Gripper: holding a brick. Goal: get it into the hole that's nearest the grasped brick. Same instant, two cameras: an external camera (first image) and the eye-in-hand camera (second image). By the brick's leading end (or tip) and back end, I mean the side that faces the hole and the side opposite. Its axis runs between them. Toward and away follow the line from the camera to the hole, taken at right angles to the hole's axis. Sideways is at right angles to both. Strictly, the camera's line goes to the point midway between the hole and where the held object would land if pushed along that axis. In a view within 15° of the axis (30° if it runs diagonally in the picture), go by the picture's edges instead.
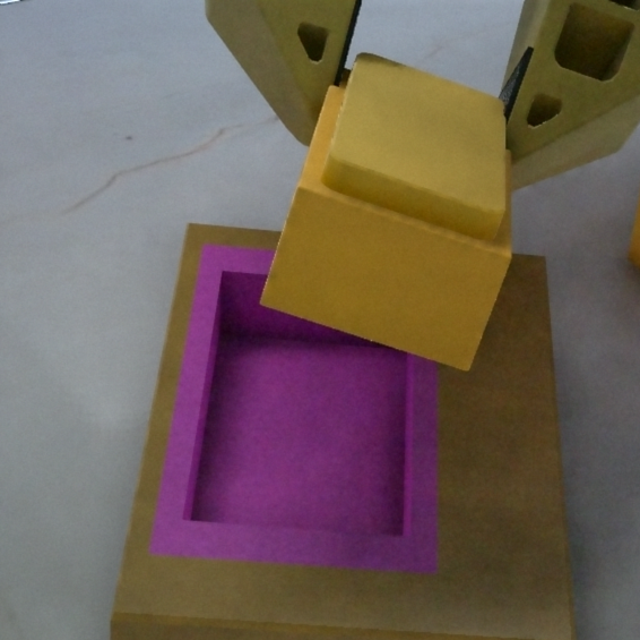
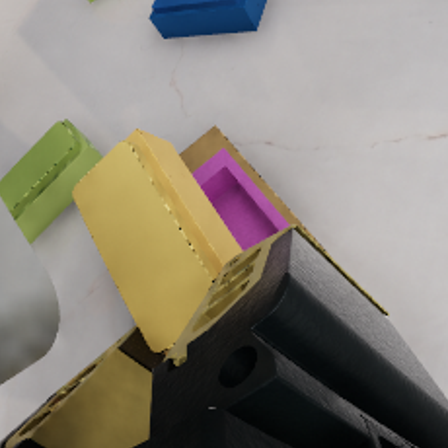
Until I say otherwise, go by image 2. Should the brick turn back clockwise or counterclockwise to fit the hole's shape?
counterclockwise
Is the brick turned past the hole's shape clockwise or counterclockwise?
clockwise
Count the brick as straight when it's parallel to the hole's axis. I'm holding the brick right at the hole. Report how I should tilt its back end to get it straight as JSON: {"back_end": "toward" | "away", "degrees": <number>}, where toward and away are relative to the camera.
{"back_end": "away", "degrees": 8.4}
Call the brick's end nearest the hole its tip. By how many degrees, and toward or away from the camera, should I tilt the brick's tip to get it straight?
8.4 degrees, toward the camera.
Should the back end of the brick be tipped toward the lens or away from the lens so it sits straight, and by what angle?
Away from the lens, 8.4°
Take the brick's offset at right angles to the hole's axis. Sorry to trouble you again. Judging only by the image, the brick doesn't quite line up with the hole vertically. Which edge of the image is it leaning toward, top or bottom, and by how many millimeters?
Bottom, 9.6 mm
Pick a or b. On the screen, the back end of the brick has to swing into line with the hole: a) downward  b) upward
b
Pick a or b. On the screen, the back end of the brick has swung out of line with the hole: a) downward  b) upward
a
